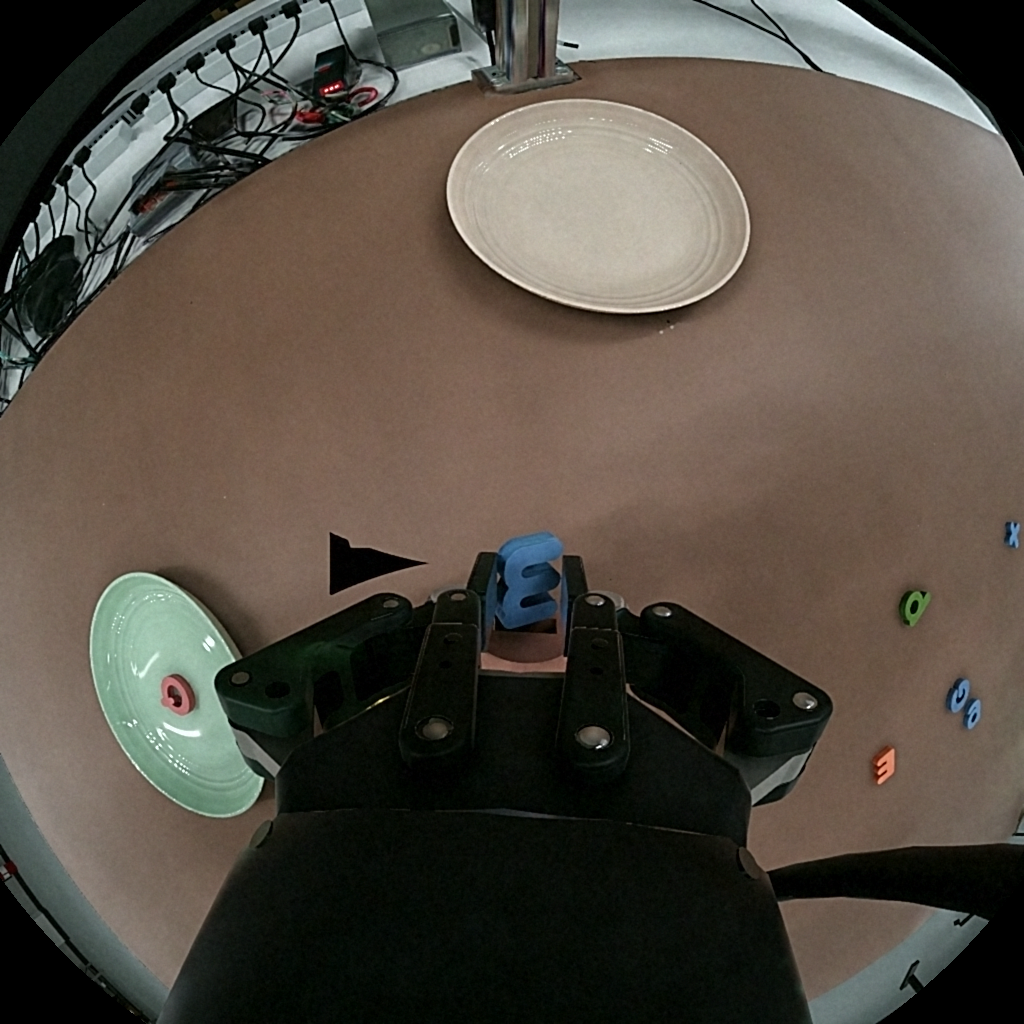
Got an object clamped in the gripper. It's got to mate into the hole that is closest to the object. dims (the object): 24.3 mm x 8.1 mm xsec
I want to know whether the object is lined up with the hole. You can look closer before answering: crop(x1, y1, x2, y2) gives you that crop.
crop(440, 480, 610, 650)
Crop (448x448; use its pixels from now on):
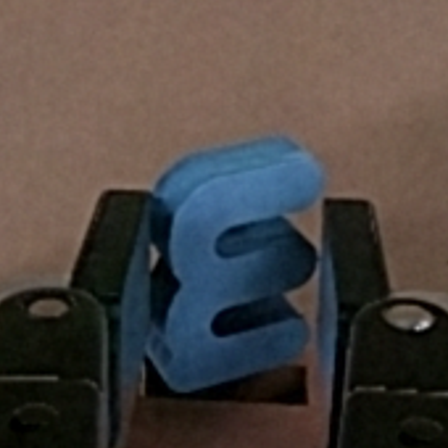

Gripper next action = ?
Twist the object 28° clockwise, as seen from its tail end. Move the object 0.6 mm to the far side. Then guide it straight in.

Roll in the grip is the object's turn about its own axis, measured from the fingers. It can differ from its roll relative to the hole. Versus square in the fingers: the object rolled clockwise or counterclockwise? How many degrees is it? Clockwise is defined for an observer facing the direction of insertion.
27° counterclockwise

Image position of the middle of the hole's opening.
(224, 380)

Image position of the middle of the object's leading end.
(226, 364)

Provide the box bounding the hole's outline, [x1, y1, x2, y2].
[139, 356, 308, 405]

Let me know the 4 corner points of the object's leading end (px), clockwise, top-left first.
(150, 365), (276, 334), (300, 363), (171, 397)

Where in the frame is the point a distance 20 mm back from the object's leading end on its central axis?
(233, 257)

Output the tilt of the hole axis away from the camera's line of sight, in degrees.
50

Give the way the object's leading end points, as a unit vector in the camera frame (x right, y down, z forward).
[-0.03, 0.91, 0.42]

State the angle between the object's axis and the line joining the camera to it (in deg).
51

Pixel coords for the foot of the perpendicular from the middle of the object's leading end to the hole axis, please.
(226, 362)

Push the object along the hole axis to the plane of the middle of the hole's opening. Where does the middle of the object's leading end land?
(224, 383)
